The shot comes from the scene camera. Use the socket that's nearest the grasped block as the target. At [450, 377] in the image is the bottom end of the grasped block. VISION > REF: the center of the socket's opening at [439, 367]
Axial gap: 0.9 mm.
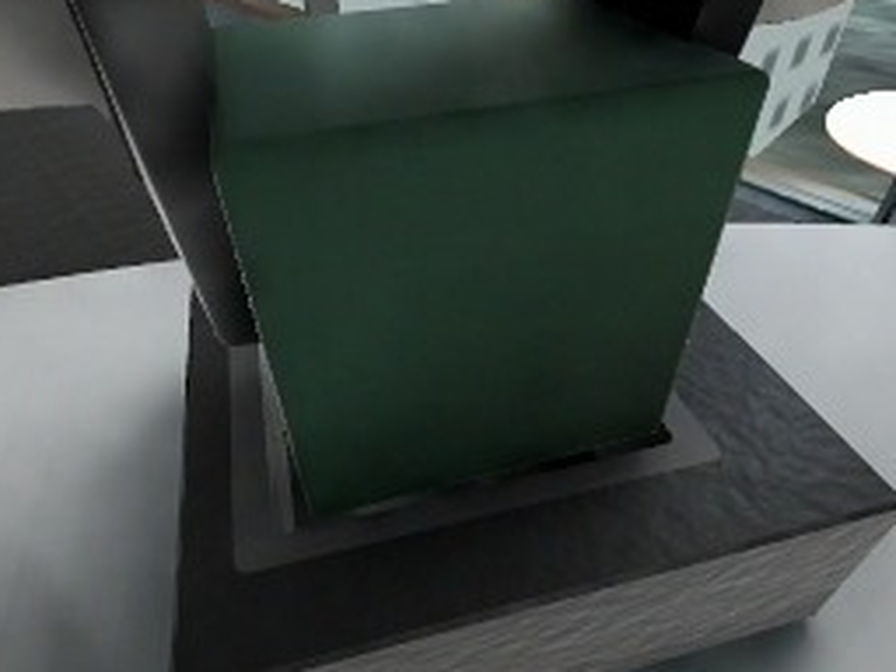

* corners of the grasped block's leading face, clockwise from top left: [280, 331], [541, 279], [662, 435], [311, 524]
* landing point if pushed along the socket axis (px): [450, 382]
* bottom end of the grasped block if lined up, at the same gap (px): [438, 362]
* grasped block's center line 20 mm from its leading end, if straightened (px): [448, 226]
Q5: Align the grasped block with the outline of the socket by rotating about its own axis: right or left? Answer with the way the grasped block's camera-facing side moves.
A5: left
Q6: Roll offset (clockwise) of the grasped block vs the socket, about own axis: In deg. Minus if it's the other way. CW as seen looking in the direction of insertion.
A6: -1.5
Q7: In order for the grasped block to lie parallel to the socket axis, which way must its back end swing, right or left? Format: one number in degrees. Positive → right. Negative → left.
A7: +0.3
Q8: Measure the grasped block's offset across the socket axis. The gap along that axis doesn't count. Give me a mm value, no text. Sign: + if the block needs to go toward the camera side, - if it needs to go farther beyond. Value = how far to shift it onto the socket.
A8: -3
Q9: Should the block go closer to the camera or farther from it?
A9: Farther
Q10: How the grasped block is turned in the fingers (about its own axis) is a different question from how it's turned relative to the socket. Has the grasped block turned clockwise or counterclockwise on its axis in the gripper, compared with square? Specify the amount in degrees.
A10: 0.8° counterclockwise
